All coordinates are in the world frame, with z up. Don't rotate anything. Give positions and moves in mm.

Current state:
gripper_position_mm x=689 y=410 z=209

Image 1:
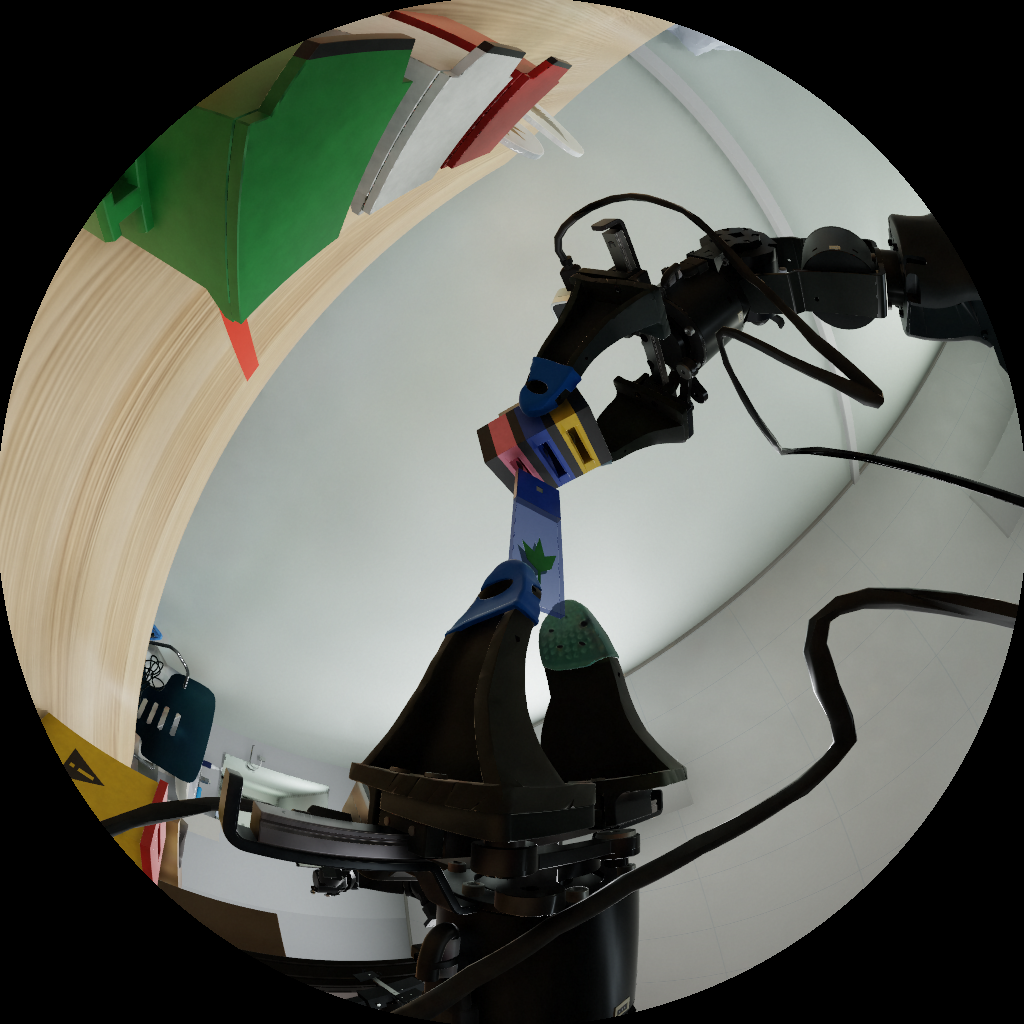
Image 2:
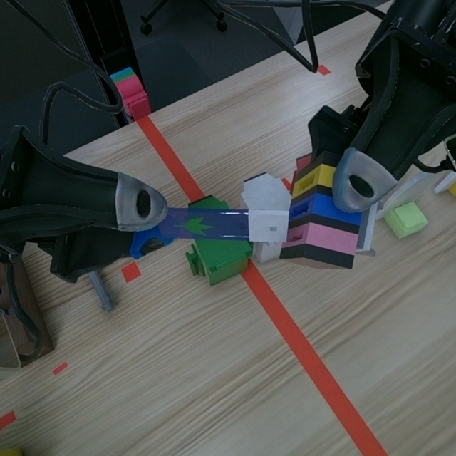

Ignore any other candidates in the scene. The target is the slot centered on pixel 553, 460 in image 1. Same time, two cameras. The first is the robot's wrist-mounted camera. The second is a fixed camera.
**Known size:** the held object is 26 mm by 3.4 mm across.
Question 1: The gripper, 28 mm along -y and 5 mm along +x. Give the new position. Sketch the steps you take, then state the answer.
Now at x=689 y=410 z=209
Move by x=5 y=-28 z=0
x: 689 + 5 = 694
y: 410 - 28 = 382
z: 209 + 0 = 209
Final answer: x=694 y=382 z=209
